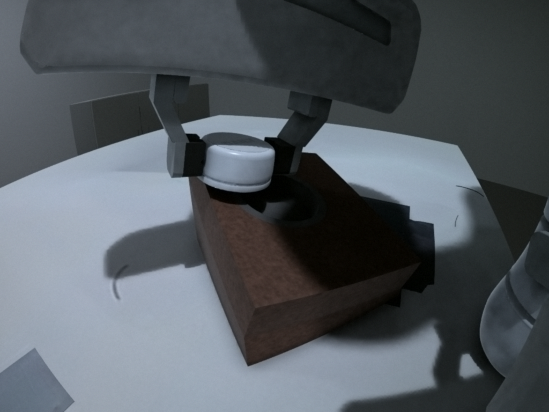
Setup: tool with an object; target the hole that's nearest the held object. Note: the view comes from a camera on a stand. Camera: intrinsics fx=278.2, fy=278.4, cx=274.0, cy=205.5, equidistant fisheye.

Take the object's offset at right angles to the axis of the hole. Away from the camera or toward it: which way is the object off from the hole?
toward
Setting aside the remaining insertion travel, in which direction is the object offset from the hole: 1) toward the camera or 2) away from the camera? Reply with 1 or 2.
1
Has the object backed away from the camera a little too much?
No
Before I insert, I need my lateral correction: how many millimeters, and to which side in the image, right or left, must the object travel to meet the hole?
26.7 mm, right
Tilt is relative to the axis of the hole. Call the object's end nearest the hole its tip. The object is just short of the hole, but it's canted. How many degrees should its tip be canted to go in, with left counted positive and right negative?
+3°
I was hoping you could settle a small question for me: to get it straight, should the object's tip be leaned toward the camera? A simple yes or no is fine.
No
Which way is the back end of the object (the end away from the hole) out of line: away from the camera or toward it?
Away from the camera
